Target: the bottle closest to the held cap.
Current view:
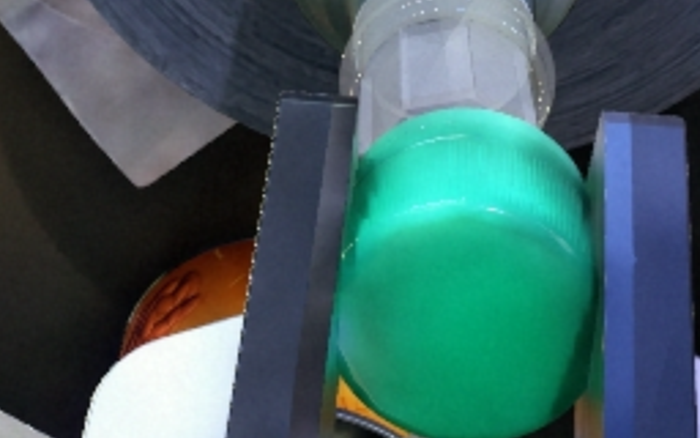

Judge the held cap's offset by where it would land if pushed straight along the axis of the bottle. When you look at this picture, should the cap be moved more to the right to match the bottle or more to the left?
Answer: left
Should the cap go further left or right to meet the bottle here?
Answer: left
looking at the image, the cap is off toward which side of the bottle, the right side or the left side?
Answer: the right side
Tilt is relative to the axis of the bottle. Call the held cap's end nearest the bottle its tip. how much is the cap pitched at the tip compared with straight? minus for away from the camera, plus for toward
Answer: -6.0°
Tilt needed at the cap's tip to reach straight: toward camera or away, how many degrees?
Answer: Toward, 6.0°
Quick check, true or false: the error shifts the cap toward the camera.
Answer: True
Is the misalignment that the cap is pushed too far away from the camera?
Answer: No
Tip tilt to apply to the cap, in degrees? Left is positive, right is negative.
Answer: +2.8°
